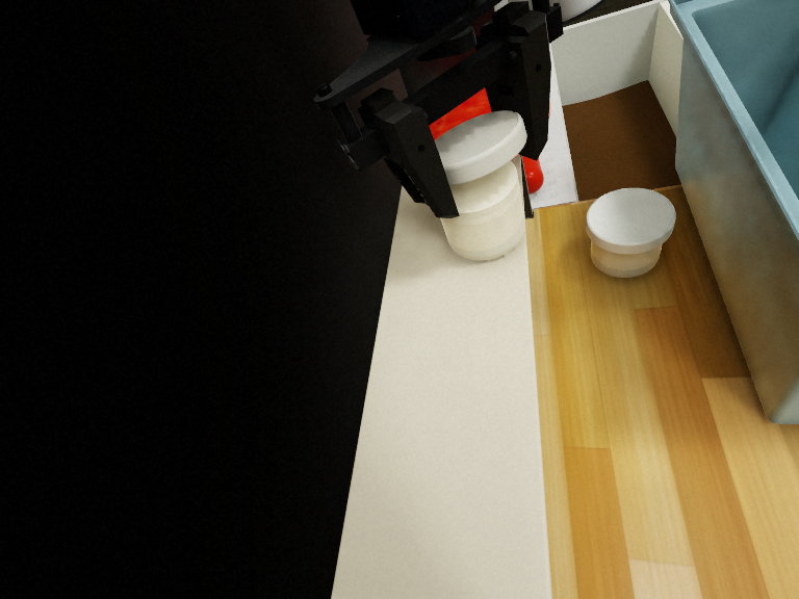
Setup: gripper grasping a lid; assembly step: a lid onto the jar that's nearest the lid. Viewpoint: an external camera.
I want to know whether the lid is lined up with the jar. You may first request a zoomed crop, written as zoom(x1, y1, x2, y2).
zoom(360, 90, 570, 300)
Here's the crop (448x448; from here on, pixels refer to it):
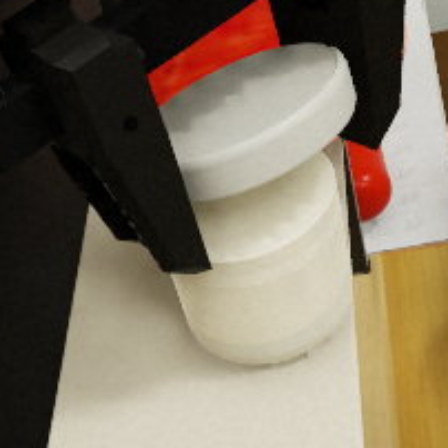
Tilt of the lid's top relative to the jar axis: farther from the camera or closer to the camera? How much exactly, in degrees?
farther, 13 degrees
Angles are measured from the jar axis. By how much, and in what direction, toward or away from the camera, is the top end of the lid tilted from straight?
13° away from the camera
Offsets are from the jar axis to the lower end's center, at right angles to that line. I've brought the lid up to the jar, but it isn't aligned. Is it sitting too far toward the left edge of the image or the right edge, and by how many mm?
The right edge, 3.6 mm
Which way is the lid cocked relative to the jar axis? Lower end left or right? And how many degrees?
right, 6 degrees
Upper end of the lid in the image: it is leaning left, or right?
left
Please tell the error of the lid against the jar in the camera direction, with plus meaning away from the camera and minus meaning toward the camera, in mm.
+2.7 mm
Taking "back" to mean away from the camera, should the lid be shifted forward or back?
forward
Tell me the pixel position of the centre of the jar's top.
(241, 194)
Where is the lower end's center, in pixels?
(246, 140)
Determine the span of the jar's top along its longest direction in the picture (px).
189 px
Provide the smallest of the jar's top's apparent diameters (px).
117 px
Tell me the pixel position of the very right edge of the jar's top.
(334, 166)
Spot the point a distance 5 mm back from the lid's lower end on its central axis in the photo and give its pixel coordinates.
(238, 118)
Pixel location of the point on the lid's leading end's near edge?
(255, 188)
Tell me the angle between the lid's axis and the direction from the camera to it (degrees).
67 degrees
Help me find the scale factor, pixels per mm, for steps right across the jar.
4.8
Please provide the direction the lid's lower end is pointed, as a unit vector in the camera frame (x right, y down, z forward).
[0.44, 0.69, 0.58]
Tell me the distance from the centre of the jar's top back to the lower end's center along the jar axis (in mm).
10.9 mm
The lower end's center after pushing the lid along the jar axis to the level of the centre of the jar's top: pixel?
(256, 181)
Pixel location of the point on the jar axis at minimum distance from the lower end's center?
(231, 153)
